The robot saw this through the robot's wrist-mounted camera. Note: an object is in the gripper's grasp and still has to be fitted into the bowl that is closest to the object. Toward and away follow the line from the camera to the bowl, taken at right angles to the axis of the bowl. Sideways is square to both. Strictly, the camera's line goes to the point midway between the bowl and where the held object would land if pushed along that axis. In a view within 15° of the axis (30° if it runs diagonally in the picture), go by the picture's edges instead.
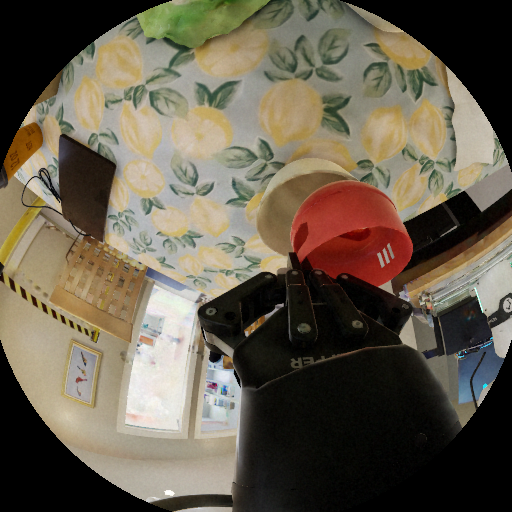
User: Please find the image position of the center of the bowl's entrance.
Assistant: (317, 225)

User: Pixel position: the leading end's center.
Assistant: (341, 219)

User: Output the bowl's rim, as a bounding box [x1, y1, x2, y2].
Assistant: [257, 172, 372, 259]

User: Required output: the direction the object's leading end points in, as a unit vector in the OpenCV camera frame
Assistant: [0.06, -0.81, 0.58]

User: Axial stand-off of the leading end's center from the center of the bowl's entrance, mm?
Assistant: 2 mm

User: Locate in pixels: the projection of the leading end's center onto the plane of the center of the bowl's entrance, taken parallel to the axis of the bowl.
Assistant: (340, 218)

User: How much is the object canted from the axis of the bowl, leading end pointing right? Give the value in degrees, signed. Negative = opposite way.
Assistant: 0

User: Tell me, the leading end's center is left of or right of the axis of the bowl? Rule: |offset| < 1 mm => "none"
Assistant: right

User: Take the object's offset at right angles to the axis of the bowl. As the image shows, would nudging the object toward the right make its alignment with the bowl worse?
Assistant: Yes

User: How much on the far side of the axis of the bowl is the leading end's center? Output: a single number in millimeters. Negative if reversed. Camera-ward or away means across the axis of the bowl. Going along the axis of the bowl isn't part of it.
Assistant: -1
